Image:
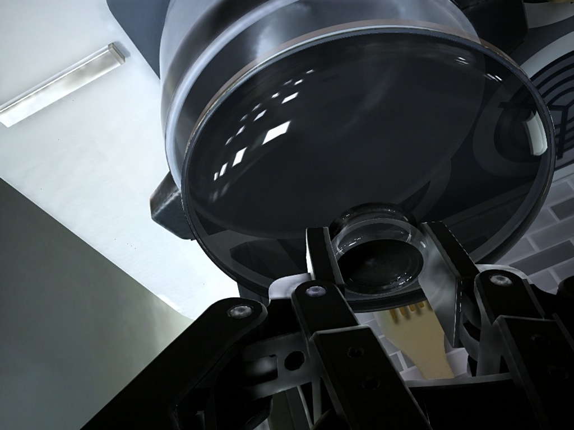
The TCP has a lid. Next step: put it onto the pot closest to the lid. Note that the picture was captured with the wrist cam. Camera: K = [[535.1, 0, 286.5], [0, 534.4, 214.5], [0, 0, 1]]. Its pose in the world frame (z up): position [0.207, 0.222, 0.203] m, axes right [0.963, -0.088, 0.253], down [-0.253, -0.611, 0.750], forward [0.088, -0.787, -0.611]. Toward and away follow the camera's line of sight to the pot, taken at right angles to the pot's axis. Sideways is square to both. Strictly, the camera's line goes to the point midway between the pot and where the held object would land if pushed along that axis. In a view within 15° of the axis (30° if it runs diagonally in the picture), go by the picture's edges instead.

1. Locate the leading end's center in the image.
(362, 188)

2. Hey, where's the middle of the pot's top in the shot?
(332, 138)

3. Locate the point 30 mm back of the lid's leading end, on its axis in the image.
(376, 255)

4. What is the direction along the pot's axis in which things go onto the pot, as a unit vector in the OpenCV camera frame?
[-0.25, -0.75, 0.61]

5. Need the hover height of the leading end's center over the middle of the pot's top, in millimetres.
28.4 mm

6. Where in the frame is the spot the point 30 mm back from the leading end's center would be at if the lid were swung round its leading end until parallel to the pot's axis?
(395, 257)

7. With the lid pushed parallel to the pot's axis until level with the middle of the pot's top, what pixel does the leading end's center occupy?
(337, 135)

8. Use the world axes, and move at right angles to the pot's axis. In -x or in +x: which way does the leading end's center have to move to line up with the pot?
-x

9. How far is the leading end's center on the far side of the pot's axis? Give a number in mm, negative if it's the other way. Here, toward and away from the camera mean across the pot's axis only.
-0.1

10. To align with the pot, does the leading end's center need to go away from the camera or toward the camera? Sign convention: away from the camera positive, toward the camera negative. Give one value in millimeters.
0.1

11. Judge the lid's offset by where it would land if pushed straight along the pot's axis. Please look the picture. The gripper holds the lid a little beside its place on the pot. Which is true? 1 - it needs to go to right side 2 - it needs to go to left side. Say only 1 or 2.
2

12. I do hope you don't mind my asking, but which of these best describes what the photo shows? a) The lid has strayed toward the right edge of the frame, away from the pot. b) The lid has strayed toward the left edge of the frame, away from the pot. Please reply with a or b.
a

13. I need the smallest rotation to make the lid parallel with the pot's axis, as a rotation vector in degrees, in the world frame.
[6, 12, 0]

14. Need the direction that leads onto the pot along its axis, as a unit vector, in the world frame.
[0.00, 0.00, -1.00]

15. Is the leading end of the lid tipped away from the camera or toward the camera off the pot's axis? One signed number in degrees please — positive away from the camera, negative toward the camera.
9

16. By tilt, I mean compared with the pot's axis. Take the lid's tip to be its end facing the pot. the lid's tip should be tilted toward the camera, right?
yes

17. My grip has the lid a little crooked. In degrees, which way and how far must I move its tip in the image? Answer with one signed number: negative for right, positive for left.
10°
